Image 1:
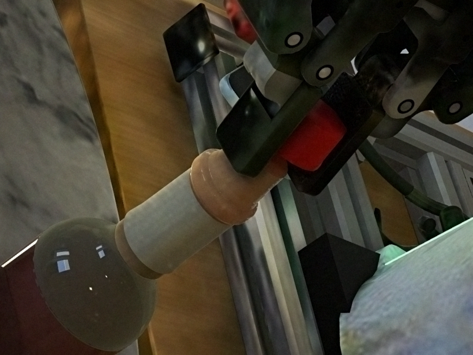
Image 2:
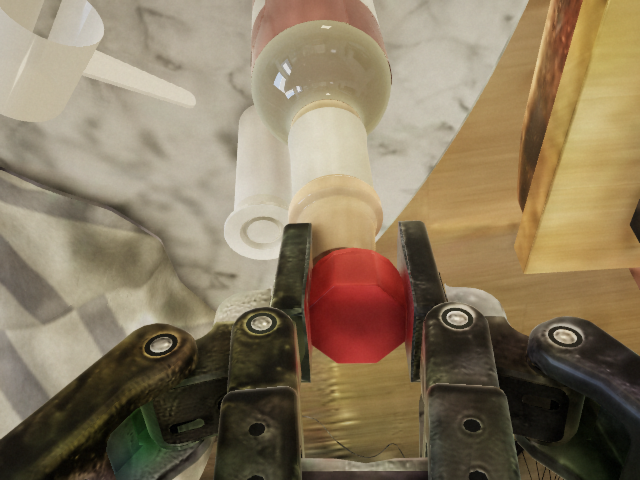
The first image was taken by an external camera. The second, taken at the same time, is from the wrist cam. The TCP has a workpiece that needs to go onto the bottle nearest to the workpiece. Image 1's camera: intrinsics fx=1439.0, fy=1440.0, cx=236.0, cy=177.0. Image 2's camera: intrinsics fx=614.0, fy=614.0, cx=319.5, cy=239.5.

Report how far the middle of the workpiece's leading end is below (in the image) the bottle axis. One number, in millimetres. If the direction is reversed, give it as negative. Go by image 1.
1.3
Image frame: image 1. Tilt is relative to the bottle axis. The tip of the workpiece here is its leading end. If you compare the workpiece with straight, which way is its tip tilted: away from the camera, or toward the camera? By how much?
Toward the camera, 7 degrees
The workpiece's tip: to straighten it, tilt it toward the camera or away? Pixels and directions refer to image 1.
Away, by 7°.
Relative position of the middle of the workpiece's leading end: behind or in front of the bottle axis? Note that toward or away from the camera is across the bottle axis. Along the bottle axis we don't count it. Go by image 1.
behind
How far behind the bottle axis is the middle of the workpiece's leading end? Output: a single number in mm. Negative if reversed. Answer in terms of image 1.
2.3
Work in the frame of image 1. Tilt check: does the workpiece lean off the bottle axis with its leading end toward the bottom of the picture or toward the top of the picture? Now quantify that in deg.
14 deg down
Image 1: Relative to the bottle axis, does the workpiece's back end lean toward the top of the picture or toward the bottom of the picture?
up
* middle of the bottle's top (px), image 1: (269, 154)
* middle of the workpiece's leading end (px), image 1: (288, 145)
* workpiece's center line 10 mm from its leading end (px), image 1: (307, 121)
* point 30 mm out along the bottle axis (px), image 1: (338, 103)
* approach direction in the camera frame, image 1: [-0.70, 0.51, 0.49]
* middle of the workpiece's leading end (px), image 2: (354, 288)
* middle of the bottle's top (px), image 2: (341, 271)
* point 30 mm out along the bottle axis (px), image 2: (353, 372)
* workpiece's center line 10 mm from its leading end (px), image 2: (355, 313)
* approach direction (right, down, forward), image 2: [-0.06, -0.71, 0.70]
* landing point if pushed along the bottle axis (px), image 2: (351, 269)
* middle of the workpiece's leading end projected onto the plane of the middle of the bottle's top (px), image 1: (274, 155)
